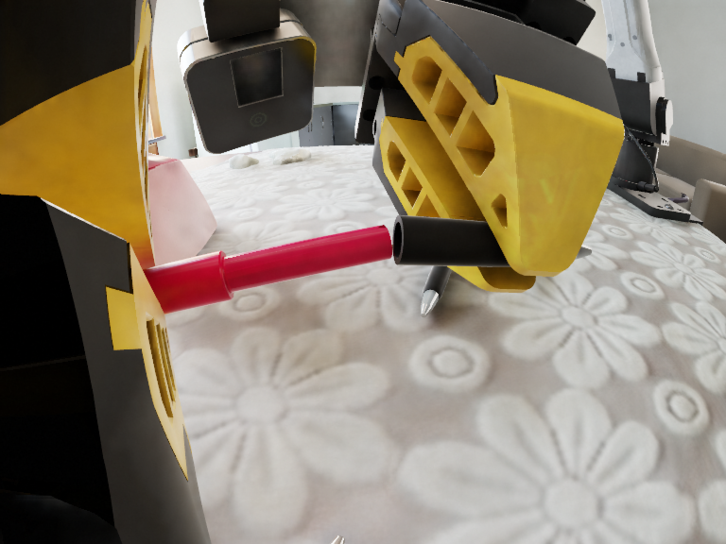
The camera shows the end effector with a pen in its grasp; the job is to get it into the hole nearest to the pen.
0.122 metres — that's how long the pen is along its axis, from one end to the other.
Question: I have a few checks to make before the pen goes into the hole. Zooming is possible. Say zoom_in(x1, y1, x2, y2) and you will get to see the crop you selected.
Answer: zoom_in(280, 150, 440, 310)
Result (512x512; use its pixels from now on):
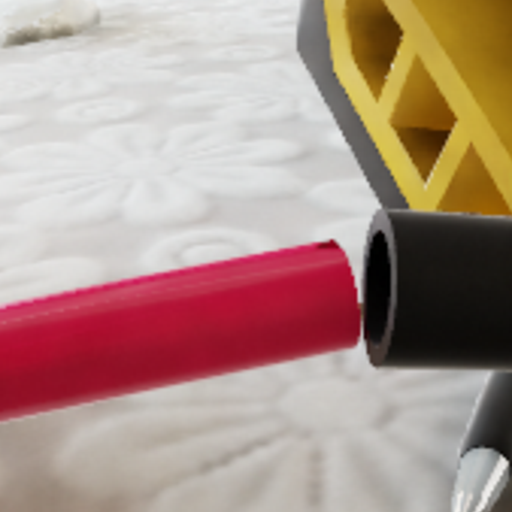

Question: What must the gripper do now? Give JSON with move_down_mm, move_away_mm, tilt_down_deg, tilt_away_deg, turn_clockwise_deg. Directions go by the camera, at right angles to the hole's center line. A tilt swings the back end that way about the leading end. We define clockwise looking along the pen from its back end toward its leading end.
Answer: {"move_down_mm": -0.5, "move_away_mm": -2.1, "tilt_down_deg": -13, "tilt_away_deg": 4, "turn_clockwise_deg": 0}
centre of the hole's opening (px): (377, 288)
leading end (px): (342, 294)
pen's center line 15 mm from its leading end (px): (125, 338)
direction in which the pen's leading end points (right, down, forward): [0.96, -0.21, 0.17]
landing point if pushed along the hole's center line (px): (370, 295)
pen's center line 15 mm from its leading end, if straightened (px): (120, 287)
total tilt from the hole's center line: 13°
